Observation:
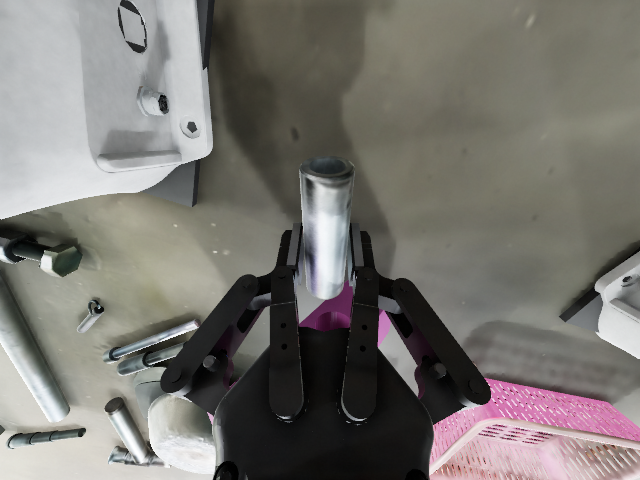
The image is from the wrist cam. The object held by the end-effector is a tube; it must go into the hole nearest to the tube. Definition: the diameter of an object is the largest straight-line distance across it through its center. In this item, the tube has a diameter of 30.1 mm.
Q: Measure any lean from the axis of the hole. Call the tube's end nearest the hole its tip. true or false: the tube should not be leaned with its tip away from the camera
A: true

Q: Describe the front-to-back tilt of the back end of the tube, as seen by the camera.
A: Leaning toward the camera

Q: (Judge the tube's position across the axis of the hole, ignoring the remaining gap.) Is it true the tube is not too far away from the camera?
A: No

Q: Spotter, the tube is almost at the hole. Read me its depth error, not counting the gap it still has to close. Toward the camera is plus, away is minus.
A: -11.5 mm

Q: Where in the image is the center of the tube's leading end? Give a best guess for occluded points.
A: (324, 284)

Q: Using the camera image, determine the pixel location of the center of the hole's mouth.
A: (333, 326)

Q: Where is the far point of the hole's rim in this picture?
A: (334, 311)

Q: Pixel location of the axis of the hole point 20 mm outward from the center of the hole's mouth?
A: (334, 308)

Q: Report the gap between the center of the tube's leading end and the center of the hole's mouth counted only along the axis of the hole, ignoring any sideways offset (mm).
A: 34.3 mm

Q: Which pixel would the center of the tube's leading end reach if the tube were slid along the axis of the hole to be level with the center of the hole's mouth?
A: (324, 315)
